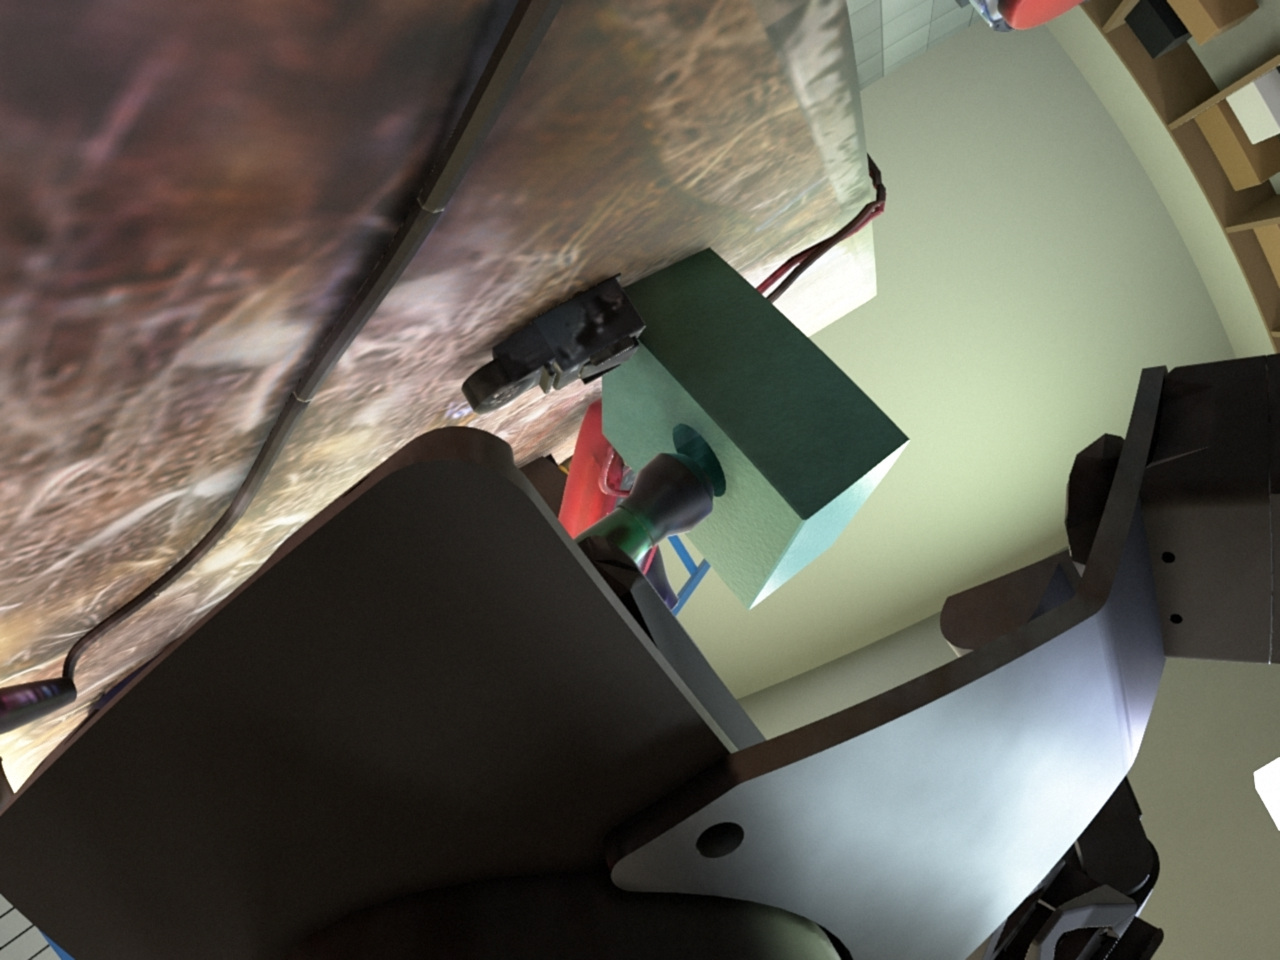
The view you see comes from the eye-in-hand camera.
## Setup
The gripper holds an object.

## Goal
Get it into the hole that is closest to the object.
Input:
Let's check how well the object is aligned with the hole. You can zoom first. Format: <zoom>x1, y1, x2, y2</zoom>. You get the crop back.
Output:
<zoom>580, 350, 800, 570</zoom>
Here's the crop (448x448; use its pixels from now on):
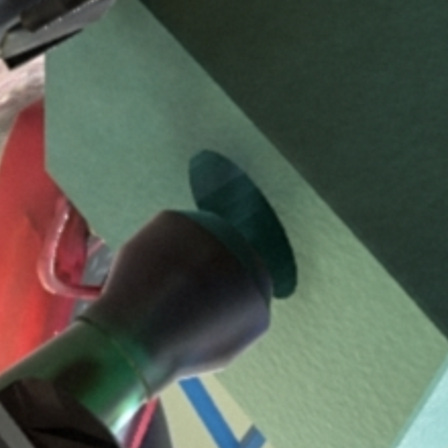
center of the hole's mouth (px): (241, 225)
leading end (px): (232, 255)
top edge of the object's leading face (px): (189, 204)
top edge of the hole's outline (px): (194, 152)
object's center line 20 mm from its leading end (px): (109, 362)
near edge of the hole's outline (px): (271, 205)
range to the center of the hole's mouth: 16.3 cm
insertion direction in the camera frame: [0.80, -0.51, 0.31]
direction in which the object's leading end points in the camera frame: [0.73, -0.61, 0.31]
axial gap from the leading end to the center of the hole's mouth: 0.3 cm
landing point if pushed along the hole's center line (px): (253, 241)
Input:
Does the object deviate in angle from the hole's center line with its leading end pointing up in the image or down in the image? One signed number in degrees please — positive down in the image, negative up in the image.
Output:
-7
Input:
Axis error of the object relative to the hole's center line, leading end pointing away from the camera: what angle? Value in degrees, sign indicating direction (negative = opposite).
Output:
0
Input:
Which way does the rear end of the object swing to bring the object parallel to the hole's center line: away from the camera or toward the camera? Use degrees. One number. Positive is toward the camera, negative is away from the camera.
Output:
0
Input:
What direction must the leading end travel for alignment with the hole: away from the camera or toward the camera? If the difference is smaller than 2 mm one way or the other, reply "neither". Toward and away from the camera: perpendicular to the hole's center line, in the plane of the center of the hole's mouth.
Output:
neither
